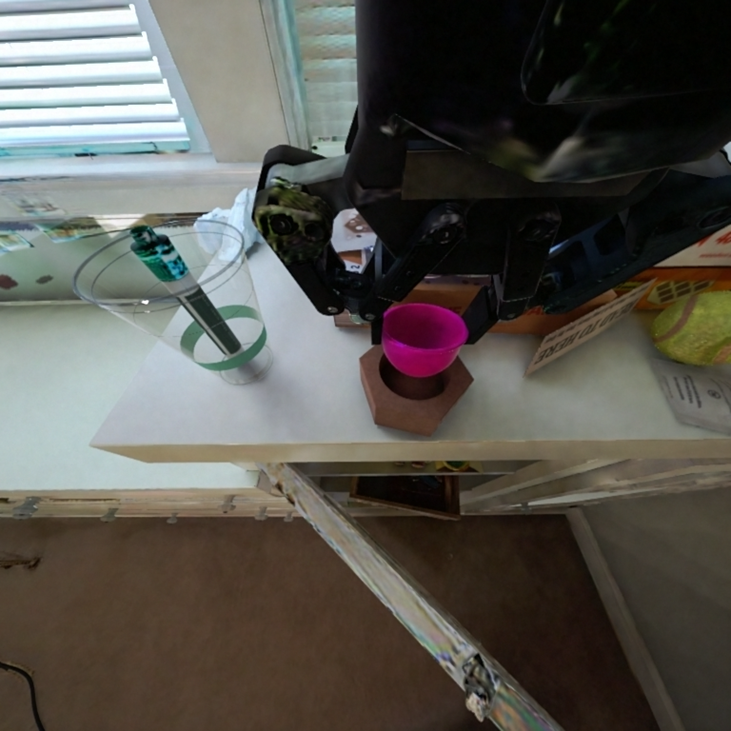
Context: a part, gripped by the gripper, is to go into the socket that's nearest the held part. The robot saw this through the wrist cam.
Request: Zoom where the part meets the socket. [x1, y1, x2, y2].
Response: [340, 290, 480, 430]
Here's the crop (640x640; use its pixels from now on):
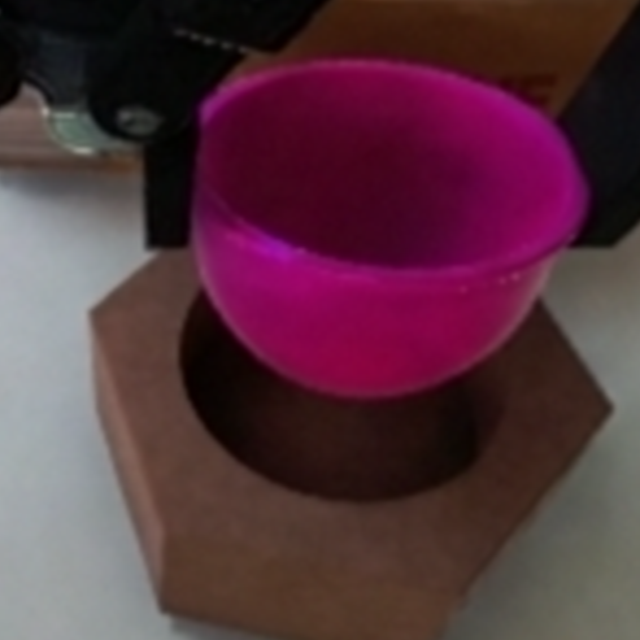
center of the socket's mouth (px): (341, 356)
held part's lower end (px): (348, 328)
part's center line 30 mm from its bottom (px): (375, 180)
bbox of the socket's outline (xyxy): [179, 233, 508, 503]
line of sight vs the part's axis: 49°
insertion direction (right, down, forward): [0.02, 0.58, 0.82]
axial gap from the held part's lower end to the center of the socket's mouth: 3.5 mm
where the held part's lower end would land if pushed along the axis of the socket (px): (345, 340)
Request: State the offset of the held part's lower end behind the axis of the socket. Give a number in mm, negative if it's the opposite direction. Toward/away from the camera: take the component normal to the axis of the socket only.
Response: 3.4
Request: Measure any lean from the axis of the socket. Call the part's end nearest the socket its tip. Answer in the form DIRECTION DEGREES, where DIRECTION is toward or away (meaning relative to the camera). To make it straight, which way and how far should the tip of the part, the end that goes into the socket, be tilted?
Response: away 12
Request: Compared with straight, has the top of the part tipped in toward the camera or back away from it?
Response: It has tipped 12 degrees back away from the camera.
